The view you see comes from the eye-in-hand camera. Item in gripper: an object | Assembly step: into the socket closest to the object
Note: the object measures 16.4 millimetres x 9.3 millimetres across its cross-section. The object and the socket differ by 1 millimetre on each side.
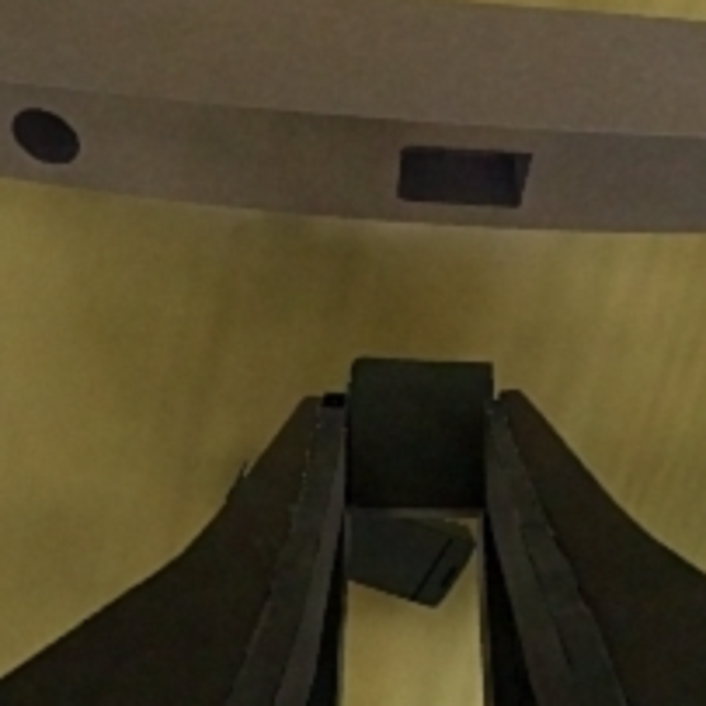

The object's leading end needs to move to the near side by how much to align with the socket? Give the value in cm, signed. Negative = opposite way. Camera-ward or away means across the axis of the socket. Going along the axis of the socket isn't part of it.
0.11
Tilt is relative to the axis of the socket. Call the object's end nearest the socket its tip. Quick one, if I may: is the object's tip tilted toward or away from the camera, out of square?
Toward
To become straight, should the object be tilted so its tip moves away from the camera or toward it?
It should be tilted so its tip moves away from the camera.
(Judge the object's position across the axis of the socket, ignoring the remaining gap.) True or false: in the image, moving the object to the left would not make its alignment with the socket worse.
False
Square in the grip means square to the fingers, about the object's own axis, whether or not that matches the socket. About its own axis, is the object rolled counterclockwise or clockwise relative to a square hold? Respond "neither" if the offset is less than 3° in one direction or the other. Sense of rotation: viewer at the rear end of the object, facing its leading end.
Clockwise
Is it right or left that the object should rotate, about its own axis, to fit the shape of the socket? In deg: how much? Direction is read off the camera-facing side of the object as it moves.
Left, 5°
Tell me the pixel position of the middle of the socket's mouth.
(463, 177)
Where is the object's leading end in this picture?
(416, 369)
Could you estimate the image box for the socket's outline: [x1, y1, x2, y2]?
[396, 144, 533, 207]
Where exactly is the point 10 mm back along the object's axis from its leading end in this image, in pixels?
(416, 450)
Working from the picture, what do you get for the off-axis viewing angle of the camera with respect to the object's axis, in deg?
72°
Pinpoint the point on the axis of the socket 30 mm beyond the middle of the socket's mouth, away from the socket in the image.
(468, 355)
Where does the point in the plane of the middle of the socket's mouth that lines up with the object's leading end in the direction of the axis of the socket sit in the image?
(420, 183)
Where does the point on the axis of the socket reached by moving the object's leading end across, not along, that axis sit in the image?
(469, 364)
